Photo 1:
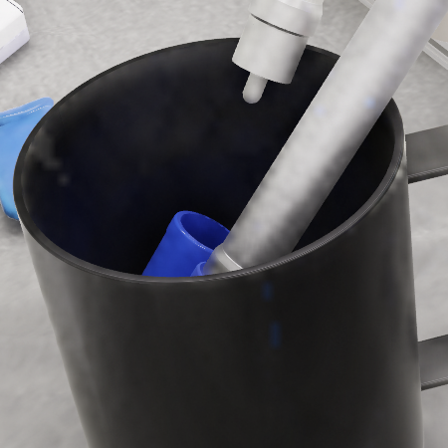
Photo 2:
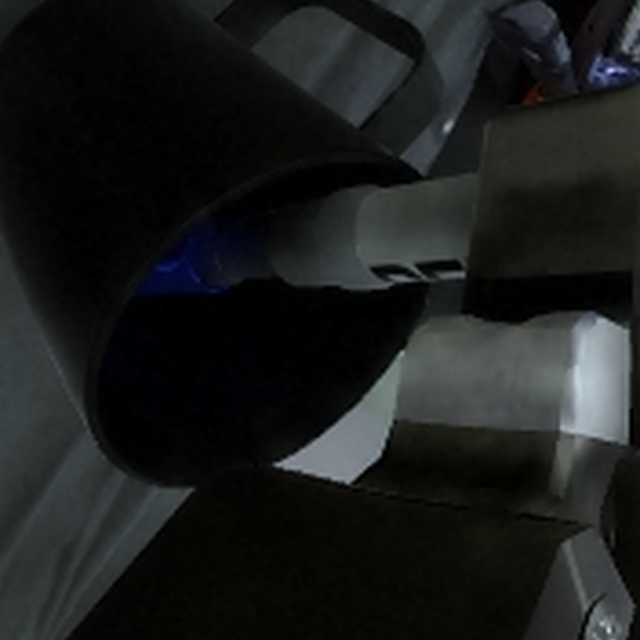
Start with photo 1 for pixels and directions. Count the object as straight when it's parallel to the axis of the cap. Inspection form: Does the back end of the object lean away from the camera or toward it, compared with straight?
The back end leans 7° away from the camera.
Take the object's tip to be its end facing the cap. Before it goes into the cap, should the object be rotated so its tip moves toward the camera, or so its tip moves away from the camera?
It should be rotated so its tip moves away from the camera.
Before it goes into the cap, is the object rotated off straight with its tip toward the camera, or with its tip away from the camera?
It's rotated with its tip toward the camera.
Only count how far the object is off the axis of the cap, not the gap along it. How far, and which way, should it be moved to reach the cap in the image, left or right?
7.6 mm right
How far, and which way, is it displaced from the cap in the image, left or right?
7.6 mm left
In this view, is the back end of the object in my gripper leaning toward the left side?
Yes
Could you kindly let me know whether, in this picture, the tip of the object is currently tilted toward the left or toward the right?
The tip is tilted toward the right.
